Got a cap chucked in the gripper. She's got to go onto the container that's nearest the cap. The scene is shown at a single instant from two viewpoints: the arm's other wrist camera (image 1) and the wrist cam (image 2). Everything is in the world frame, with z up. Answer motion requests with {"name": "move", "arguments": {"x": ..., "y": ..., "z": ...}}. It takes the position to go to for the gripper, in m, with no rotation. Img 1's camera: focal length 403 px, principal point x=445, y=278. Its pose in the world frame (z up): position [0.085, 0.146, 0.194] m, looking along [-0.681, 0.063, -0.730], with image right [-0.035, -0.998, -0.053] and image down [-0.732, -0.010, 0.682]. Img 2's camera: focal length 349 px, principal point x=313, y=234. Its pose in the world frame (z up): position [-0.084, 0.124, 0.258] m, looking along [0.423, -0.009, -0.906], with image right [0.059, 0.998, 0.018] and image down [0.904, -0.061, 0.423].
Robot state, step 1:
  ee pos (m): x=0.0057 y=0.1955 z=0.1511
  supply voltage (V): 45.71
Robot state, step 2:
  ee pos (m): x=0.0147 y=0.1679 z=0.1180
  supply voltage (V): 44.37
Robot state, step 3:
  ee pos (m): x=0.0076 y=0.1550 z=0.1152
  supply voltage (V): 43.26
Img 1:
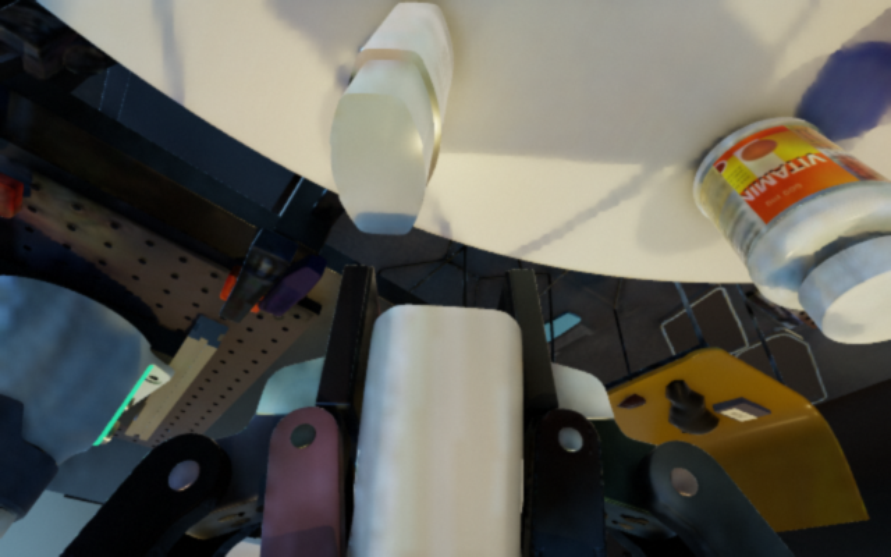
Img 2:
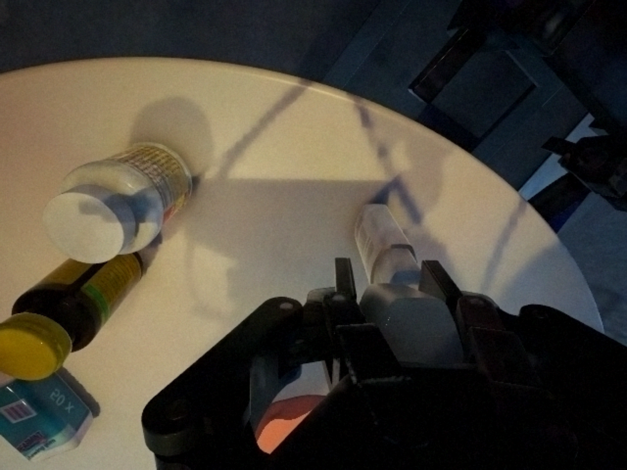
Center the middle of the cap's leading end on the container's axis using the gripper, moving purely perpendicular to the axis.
{"name": "move", "arguments": {"x": 0.0216, "y": 0.1742, "z": 0.1152}}

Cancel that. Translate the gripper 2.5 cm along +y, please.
{"name": "move", "arguments": {"x": 0.0076, "y": 0.1800, "z": 0.1152}}

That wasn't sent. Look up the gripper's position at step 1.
x=0.0057 y=0.1955 z=0.1511
